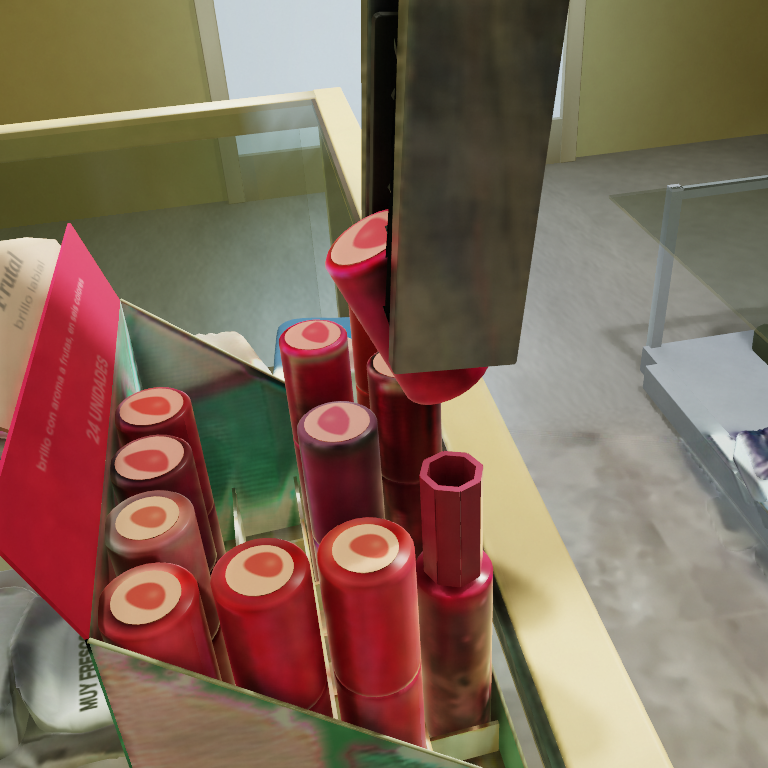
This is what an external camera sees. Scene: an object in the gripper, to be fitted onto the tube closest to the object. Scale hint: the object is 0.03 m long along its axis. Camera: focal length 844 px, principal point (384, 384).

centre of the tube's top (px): (451, 470)
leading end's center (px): (447, 371)
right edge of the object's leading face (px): (491, 355)
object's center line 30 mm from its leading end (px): (369, 237)
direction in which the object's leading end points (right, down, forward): [0.45, 0.70, 0.55]
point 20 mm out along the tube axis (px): (449, 386)
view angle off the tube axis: 50.0 deg
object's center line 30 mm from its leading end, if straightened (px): (443, 213)
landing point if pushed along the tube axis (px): (449, 479)

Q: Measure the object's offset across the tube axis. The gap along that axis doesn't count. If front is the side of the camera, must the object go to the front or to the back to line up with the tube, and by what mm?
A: To the back, 2.6 mm.

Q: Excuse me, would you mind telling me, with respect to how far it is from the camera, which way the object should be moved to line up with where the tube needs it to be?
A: Farther from the camera

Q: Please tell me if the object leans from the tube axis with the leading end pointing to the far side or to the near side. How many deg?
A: far side, 5.2 deg

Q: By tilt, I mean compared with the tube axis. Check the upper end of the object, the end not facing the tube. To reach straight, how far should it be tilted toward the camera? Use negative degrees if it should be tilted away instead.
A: -5.2°

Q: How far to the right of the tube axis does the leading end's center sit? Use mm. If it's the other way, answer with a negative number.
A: -0.3

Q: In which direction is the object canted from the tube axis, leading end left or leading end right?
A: right

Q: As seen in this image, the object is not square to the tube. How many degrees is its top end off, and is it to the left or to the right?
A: 23.3 degrees, to the left
